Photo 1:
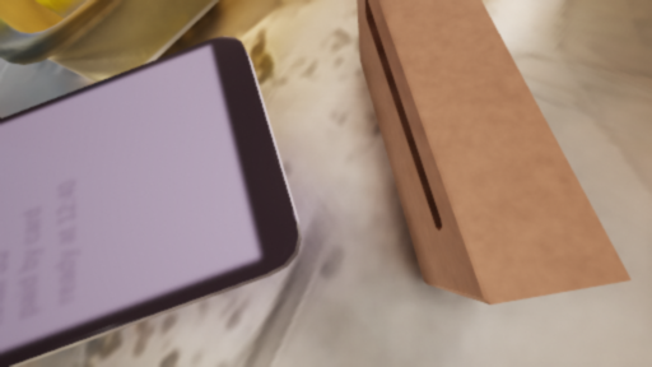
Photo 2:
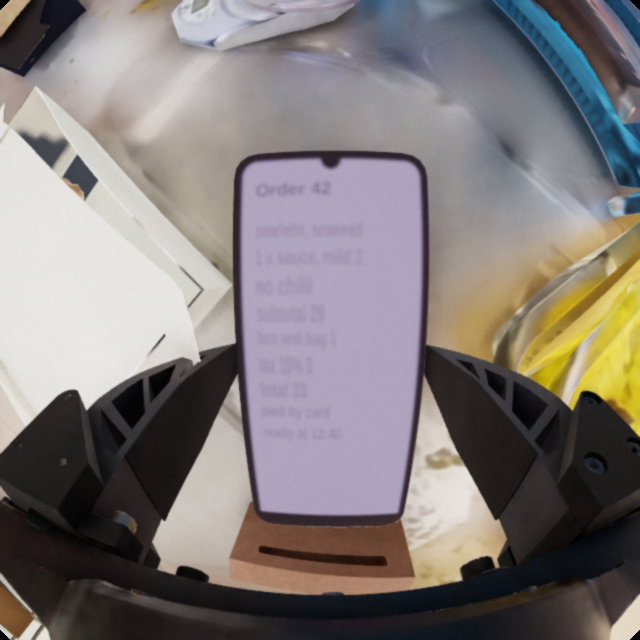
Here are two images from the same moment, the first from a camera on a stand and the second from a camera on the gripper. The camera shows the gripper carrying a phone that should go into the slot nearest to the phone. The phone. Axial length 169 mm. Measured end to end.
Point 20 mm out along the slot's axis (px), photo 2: x=329, y=536
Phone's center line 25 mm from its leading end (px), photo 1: x=186, y=159
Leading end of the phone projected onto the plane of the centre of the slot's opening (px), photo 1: x=400, y=94
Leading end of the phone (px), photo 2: x=328, y=524
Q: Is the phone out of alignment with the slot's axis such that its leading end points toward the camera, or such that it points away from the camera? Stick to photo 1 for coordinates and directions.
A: Away
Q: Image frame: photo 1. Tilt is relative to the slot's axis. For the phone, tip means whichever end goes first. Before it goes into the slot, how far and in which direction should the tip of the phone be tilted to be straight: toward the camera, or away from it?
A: 6° toward the camera
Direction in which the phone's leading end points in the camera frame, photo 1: [0.94, -0.34, -0.02]
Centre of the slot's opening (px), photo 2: x=323, y=557
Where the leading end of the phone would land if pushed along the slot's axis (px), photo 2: x=318, y=563
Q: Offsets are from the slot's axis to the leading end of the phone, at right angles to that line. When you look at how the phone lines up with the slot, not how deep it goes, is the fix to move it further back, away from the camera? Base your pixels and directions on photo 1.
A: Yes
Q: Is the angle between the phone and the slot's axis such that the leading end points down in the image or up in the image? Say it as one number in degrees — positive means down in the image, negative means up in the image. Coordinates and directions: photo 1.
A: -6
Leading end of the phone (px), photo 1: x=270, y=127
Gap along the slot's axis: 36 mm
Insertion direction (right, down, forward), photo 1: [0.97, -0.22, -0.10]
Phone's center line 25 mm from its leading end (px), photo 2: x=329, y=489
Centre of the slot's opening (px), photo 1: x=395, y=98
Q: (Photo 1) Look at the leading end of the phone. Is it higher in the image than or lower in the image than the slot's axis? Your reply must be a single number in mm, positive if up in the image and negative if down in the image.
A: 1
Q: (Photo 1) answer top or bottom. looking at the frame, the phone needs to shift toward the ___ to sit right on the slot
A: bottom
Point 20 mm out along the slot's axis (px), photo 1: x=327, y=116
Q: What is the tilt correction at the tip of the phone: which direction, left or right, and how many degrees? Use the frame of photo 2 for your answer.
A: Left, 8°
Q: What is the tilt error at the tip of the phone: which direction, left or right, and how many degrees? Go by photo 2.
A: Right, 8°
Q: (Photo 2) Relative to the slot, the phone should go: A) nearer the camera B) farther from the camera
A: B
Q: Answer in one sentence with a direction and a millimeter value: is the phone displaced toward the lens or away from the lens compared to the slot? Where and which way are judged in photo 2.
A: It is displaced 6 mm toward the lens.
